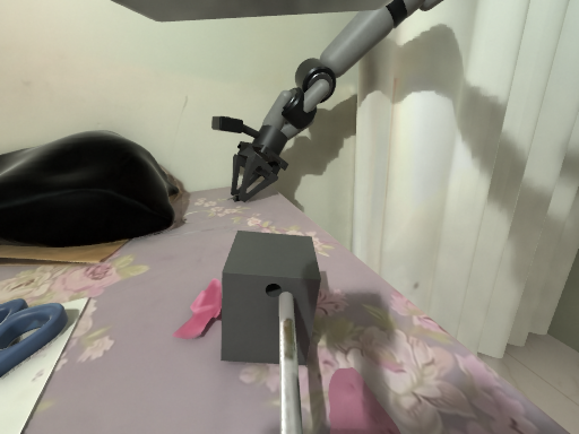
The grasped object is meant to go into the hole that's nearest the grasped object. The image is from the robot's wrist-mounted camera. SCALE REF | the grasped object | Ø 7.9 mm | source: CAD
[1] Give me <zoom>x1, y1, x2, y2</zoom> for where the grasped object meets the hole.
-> <zoom>230, 250, 350, 370</zoom>
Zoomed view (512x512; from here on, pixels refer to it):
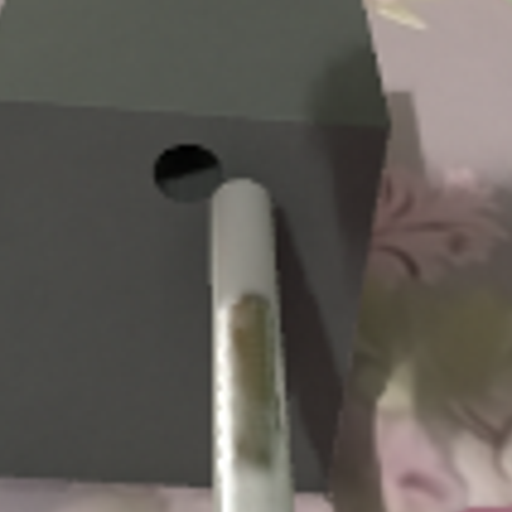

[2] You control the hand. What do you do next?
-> Swing the grasped object's tail end 4 degrees closer to the camera, pivoting on its leading end. Shift the grasped object 7.3 mm left. Then push it straight in.

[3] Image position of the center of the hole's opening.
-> (187,173)

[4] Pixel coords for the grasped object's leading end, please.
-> (241,202)

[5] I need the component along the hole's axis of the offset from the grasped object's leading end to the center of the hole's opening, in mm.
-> 5.8

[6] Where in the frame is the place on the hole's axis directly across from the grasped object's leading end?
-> (186,200)

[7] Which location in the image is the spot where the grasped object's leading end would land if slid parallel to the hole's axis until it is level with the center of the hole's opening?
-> (240,175)
